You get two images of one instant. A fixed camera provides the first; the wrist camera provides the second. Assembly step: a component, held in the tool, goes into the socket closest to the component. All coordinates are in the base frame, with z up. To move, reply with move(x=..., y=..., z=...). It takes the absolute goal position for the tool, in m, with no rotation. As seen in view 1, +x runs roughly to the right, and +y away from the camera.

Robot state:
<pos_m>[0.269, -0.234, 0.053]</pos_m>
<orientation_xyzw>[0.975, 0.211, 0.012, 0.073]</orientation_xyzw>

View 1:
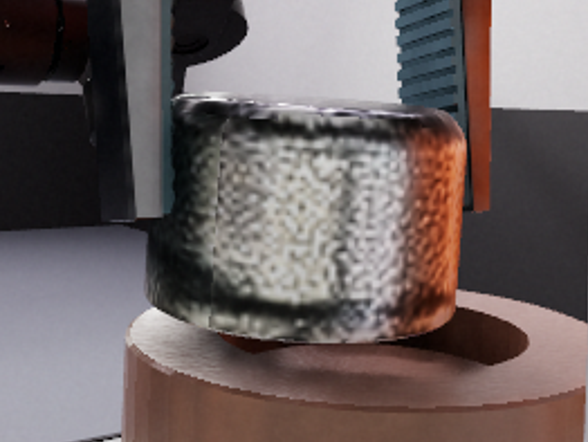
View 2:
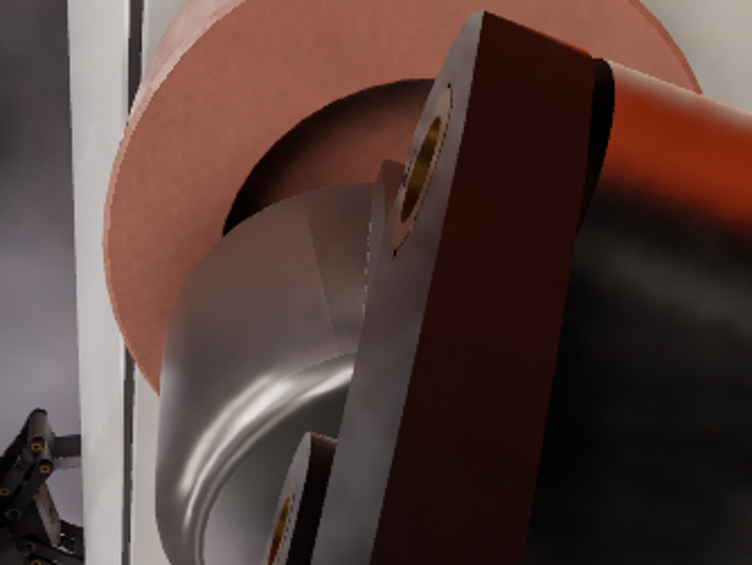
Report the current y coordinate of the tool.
-0.234 m

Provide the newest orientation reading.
[0.975, 0.211, 0.012, 0.073]

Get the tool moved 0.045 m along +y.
move(x=0.269, y=-0.189, z=0.053)
